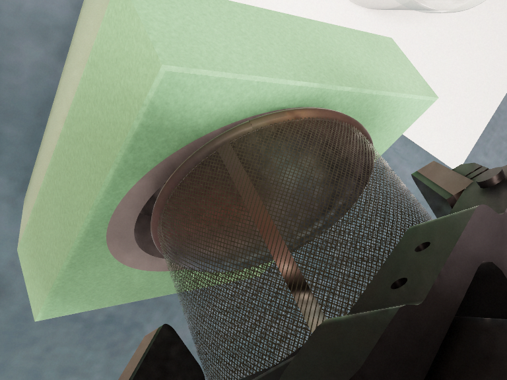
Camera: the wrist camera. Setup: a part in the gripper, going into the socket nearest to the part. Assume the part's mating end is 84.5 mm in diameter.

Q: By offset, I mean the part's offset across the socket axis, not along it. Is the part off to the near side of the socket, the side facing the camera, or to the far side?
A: near

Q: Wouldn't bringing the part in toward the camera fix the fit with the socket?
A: No

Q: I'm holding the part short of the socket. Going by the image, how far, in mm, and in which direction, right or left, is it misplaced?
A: 9 mm, right

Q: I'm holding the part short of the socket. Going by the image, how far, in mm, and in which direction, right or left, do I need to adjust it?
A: 9 mm, left

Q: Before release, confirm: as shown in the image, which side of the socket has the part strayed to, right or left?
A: Right

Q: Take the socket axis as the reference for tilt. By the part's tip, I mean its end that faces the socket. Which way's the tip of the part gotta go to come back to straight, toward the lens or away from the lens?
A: Toward

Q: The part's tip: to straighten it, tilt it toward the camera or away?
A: Toward, by 9°.
